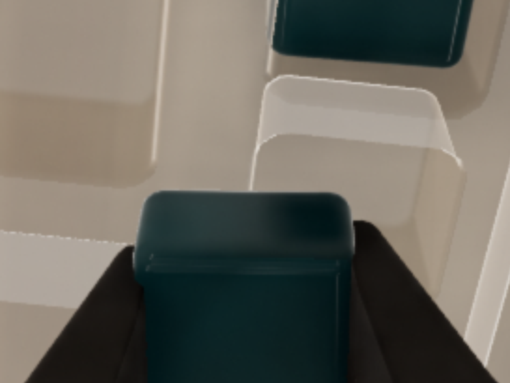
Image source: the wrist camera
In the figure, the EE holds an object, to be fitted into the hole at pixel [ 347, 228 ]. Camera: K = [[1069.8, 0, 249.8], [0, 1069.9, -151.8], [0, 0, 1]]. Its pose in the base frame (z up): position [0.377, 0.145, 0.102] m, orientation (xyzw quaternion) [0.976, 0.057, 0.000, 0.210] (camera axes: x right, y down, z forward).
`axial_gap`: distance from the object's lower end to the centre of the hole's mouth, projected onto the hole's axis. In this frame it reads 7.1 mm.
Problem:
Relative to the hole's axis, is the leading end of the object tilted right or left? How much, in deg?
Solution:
0°
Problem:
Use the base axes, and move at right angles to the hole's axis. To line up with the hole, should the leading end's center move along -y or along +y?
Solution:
-y
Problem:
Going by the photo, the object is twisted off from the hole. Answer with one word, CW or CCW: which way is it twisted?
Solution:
CCW
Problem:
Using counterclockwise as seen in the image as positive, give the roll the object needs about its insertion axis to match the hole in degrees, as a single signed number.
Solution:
-7
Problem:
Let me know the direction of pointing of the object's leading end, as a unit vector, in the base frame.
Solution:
[0.01, -0.01, -1.00]
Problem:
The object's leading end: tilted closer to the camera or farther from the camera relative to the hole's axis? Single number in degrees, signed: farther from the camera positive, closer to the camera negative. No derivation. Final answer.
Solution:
+1
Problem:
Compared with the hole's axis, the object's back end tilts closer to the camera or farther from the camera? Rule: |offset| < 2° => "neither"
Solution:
neither
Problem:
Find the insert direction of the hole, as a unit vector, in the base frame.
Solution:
[0.00, 0.00, -1.00]
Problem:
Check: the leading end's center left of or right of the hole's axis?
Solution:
left
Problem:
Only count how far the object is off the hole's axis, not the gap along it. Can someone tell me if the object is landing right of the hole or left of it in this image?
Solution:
It's landing left of it.
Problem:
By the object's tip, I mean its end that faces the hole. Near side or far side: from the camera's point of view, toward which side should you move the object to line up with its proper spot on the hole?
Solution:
Far side
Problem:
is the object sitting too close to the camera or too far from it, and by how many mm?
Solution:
too close to the camera, 2.7 mm
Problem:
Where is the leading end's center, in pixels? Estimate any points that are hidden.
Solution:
(247, 261)
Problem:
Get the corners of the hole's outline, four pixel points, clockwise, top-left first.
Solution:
(257, 132), (470, 154), (430, 316), (233, 297)
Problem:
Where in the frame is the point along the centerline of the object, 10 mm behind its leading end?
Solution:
(244, 342)
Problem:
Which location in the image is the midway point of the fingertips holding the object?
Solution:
(247, 279)
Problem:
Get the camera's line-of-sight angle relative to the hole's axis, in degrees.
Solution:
44
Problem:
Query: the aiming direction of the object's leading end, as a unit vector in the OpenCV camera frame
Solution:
[0.03, -0.40, 0.92]
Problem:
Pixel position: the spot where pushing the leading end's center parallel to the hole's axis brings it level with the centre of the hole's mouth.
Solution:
(249, 210)
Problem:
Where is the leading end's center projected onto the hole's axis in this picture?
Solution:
(351, 279)
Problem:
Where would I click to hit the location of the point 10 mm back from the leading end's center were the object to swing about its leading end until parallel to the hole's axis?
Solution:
(245, 343)
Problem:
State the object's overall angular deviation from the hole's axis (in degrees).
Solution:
1
